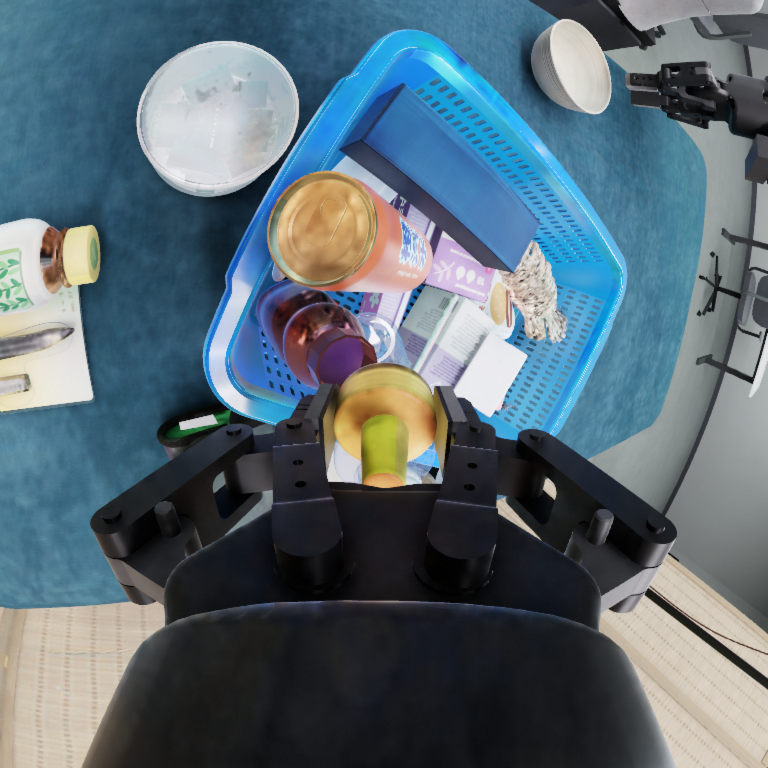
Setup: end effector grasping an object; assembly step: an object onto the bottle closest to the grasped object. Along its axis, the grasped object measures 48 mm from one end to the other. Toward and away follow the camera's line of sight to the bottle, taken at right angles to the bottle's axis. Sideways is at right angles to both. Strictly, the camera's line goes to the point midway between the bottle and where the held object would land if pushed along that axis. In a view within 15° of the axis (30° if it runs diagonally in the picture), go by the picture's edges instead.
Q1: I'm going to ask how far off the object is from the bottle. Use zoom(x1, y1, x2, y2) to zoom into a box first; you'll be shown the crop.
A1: zoom(280, 270, 540, 530)
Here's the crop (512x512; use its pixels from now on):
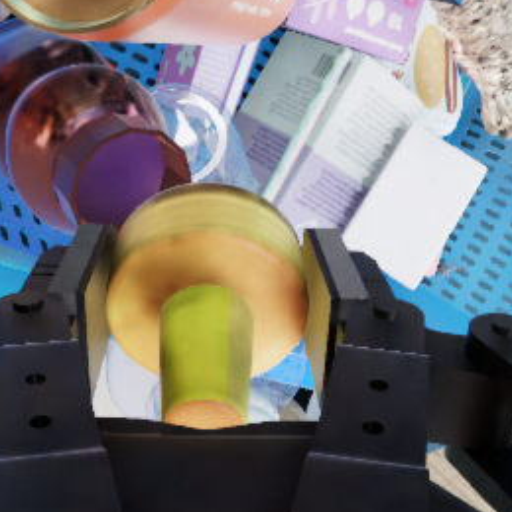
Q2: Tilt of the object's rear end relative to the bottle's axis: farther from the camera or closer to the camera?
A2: Closer
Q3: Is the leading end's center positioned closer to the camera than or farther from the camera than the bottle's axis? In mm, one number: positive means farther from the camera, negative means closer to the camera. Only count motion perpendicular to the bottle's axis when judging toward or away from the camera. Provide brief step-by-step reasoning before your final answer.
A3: Leading end at (207, 260), bottle at (132, 191)
Gap along the axis ≈ 43.4 mm
Pushed straight on, it lands at (132, 192)
Its miss has a component of 0.9 px farther from the camera
Scale that way ≈ 3.25 px/mm
Offset = 0.9 / 3.25 = 0.3 mm
So: +0.3
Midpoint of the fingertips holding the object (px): (207, 278)
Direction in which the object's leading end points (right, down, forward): [0.01, -0.55, 0.83]
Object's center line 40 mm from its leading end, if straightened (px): (311, 352)
